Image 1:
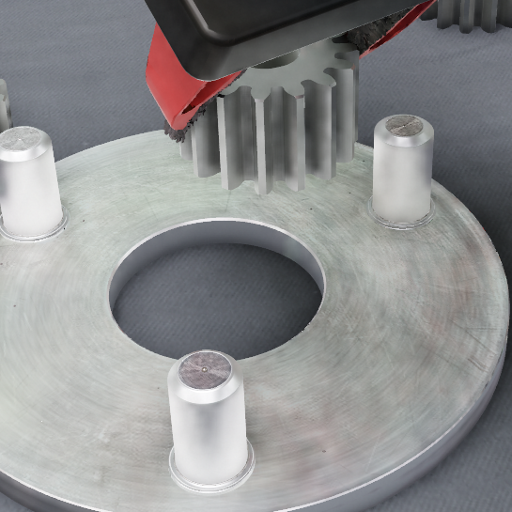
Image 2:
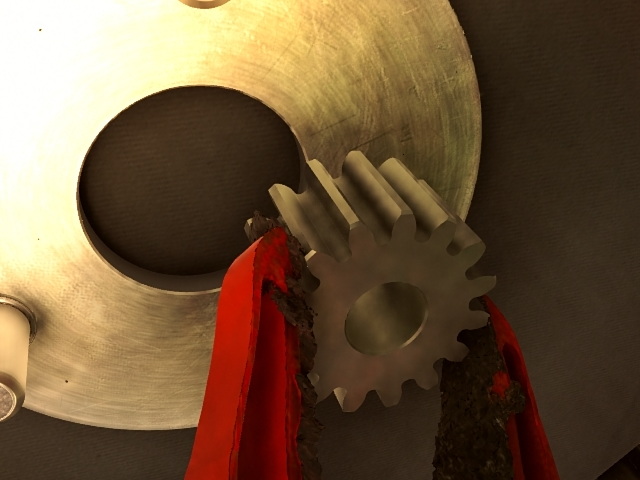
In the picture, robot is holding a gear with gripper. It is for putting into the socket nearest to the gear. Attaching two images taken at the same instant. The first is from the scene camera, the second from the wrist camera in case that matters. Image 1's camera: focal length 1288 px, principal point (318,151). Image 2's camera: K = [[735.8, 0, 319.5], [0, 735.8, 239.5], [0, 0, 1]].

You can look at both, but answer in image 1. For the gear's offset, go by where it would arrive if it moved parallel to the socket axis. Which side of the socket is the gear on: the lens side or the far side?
the far side
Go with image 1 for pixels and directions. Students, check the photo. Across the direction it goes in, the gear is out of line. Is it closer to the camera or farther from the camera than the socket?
Farther
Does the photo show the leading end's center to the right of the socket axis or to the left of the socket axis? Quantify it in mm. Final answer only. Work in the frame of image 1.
13.9 mm right
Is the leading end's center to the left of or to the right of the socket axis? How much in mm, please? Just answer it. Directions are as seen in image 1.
13.9 mm right
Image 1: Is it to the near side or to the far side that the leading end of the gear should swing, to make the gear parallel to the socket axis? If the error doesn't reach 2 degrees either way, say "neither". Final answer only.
neither
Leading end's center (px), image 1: (268,143)
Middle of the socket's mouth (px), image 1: (216,285)
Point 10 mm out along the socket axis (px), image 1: (214,252)
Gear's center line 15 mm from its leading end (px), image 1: (267,89)
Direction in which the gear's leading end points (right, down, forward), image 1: [0.00, 0.83, 0.56]
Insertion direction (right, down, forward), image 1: [0.01, 0.82, 0.58]
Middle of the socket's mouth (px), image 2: (199,197)
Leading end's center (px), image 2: (341,247)
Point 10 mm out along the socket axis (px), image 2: (206,219)
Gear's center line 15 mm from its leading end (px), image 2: (366,287)
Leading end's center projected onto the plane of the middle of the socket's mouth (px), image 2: (306,191)
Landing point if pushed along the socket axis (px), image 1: (271,228)
